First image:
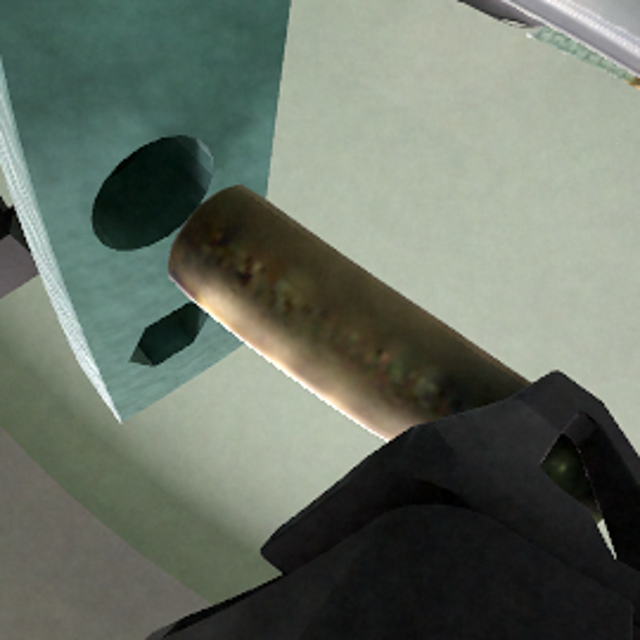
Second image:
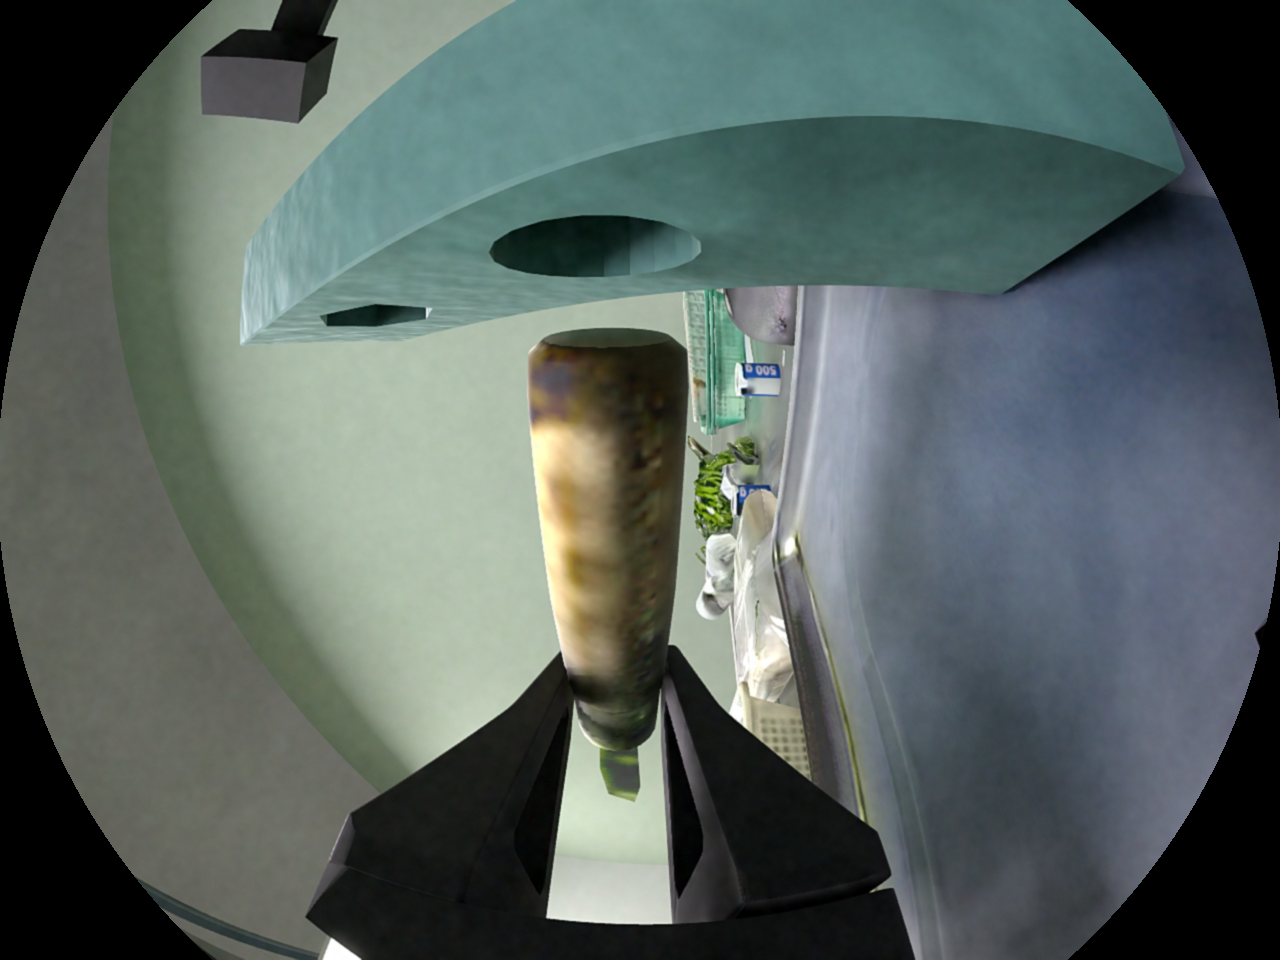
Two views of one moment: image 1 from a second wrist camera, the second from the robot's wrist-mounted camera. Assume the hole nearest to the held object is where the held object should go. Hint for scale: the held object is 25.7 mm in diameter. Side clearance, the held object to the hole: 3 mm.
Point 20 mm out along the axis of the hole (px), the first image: [209, 256]
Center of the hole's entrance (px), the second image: [595, 252]
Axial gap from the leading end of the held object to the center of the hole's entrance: 12.9 mm
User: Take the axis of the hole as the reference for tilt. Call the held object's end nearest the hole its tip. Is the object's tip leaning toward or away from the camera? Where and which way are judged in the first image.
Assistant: It's leaning toward the camera.
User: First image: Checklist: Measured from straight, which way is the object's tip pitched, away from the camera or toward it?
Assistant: The tip is pitched 13° toward the camera.
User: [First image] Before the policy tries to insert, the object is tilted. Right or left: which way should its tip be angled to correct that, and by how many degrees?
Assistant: Right, 8 degrees
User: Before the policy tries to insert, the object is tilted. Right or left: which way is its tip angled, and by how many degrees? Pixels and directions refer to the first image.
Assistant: Left, 8 degrees
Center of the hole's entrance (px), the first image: [155, 196]
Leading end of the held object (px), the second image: [607, 336]
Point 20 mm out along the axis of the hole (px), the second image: [597, 381]
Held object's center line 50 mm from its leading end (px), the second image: [612, 587]
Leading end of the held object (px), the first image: [201, 227]
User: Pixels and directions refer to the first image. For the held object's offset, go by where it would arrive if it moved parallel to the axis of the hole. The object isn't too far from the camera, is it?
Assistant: Yes, it is.
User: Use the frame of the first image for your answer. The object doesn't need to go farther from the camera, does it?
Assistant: No, it doesn't.
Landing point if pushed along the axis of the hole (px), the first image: [167, 190]
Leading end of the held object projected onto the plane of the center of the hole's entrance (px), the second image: [606, 257]
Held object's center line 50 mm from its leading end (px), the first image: [401, 372]
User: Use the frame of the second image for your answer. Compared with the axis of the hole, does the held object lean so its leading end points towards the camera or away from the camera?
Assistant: Towards
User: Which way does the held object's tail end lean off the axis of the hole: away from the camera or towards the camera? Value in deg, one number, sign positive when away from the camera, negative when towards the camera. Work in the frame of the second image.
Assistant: 15
